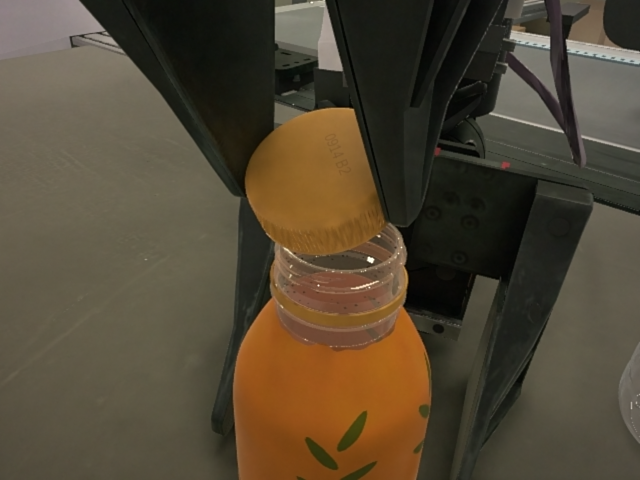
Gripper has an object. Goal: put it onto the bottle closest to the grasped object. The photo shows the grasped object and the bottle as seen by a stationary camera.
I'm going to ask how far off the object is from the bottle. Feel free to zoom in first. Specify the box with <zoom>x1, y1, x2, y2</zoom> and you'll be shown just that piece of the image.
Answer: <zoom>160, 60, 460, 360</zoom>
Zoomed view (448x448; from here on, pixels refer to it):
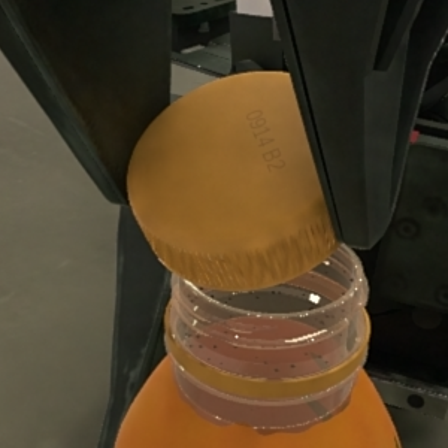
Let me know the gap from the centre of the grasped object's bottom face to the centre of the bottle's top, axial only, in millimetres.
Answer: 13 mm
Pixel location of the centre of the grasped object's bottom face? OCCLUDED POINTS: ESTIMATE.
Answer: [253, 196]
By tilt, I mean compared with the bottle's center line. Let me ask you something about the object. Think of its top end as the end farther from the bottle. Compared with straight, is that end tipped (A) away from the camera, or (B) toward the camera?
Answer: B
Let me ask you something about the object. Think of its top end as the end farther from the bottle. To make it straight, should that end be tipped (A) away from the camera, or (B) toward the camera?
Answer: A
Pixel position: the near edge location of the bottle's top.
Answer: [268, 318]
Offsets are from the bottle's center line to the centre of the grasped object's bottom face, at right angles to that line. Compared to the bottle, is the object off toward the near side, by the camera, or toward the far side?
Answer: Toward the far side, 1 mm.
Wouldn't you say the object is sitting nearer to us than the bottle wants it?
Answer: No
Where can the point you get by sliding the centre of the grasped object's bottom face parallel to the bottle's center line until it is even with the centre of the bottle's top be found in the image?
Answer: [250, 261]
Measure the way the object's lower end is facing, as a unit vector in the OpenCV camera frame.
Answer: [0.26, 0.56, 0.79]
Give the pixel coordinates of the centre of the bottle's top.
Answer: [270, 264]
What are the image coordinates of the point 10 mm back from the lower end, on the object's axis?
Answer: [239, 158]
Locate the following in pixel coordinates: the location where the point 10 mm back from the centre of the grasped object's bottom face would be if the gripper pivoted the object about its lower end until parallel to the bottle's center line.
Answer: [256, 144]
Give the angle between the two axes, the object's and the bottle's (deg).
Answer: 28 degrees
